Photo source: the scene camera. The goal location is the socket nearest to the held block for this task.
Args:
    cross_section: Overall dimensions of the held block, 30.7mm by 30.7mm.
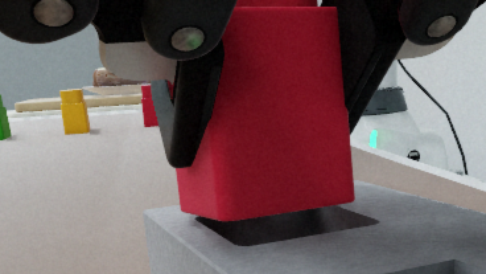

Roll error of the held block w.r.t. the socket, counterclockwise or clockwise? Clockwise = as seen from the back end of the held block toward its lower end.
counterclockwise

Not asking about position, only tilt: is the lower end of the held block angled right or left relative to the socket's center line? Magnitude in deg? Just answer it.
2.0° right

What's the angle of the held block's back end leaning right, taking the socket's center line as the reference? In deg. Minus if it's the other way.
-2.0

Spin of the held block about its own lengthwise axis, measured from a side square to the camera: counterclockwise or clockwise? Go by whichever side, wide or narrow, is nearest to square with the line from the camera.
counterclockwise

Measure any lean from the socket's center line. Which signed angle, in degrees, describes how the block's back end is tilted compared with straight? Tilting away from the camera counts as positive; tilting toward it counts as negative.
+5.4°

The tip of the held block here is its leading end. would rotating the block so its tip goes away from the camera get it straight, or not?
yes

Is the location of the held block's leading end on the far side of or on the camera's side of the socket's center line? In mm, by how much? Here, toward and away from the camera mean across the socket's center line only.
1 mm to the camera's side

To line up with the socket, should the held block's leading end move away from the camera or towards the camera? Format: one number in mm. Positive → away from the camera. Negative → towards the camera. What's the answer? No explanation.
+1

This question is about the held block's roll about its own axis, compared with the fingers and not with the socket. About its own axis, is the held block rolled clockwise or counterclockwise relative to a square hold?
counterclockwise
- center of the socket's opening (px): [283, 219]
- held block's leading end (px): [264, 207]
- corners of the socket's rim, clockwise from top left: [191, 217], [315, 198], [385, 222], [240, 248]
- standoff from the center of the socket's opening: 3 mm
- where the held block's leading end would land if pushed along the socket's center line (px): [265, 221]
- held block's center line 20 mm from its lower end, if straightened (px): [258, 113]
